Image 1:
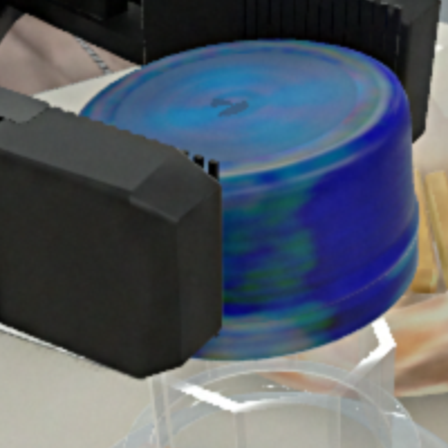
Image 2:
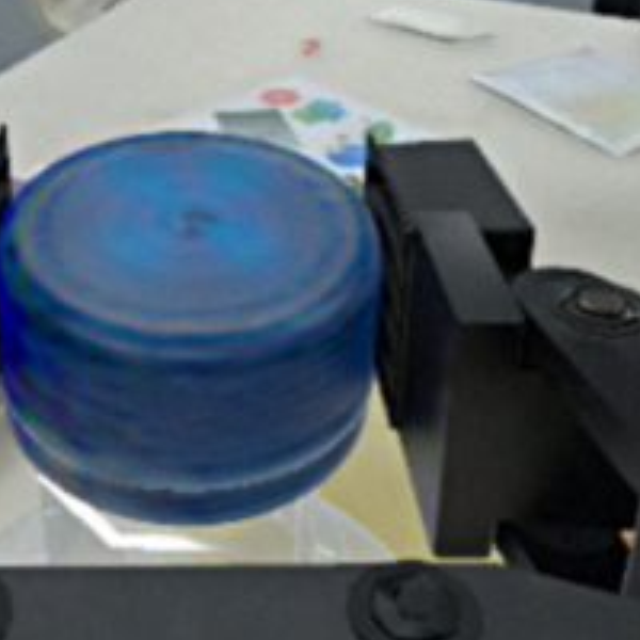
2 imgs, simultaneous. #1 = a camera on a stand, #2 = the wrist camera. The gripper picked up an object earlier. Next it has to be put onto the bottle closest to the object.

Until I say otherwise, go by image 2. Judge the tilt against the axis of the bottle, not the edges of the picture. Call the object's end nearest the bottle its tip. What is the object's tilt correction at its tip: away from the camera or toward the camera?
The tip needs 4° toward the camera.
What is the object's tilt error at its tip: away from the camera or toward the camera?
The tip is off by 4° away from the camera.
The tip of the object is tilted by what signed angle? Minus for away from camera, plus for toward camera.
-4°
